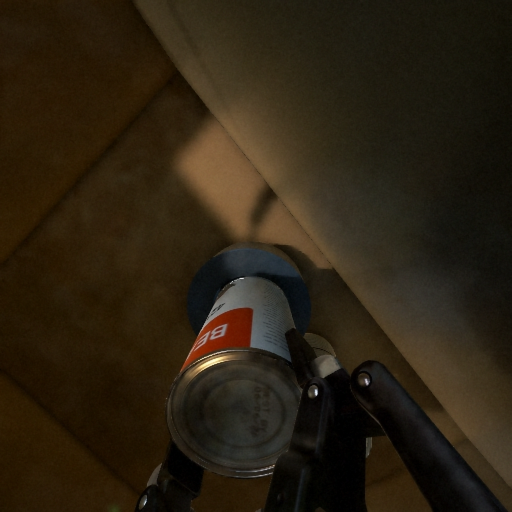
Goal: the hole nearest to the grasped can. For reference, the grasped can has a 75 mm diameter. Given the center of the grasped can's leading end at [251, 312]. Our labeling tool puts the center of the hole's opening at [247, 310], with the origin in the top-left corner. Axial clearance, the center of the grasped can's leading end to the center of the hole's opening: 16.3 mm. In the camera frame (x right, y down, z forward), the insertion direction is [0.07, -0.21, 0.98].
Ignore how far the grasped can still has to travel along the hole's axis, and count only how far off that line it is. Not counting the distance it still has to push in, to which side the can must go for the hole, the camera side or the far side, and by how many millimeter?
To the far side, 6.8 mm.
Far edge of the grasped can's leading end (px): [244, 345]
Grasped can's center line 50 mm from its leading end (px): [249, 342]
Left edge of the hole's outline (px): [213, 302]
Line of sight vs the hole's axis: 27°
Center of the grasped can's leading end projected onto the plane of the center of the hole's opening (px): [253, 305]
